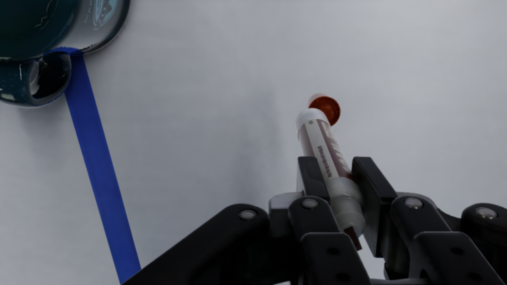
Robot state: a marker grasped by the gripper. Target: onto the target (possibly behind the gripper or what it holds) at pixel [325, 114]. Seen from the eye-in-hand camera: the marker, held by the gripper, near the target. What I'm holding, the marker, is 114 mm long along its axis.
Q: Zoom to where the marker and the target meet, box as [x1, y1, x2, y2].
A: [270, 60, 370, 160]
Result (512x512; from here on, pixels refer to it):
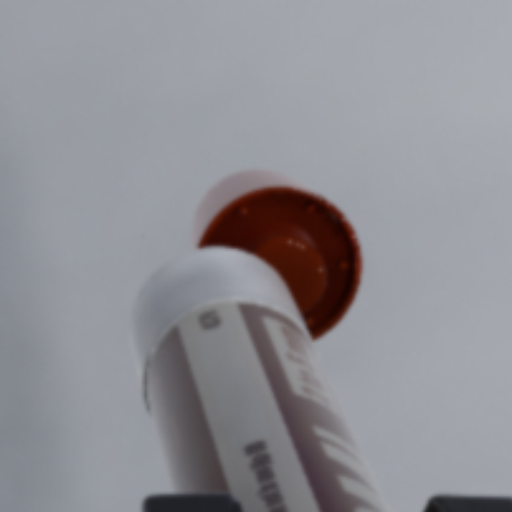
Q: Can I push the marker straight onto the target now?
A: No. Tilt the marker's rear end 7 deg toward the top of the picture, pivoting on its leading end. Shift the marker 7.8 mm right and 4.4 mm toward the top of the picture. Then slide it straight on.
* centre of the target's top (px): [284, 279]
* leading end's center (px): [211, 324]
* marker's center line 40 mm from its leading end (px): [266, 476]
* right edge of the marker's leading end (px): [295, 324]
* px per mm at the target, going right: 9.4
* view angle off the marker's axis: 21 deg
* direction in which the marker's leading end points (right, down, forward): [0.00, -0.38, 0.92]
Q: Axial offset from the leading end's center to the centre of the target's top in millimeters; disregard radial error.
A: Unclear when looking along the axis: roughly 0 to 23 mm. A side view would settle it.
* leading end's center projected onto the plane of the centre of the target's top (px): [209, 319]
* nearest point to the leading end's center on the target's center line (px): [287, 284]
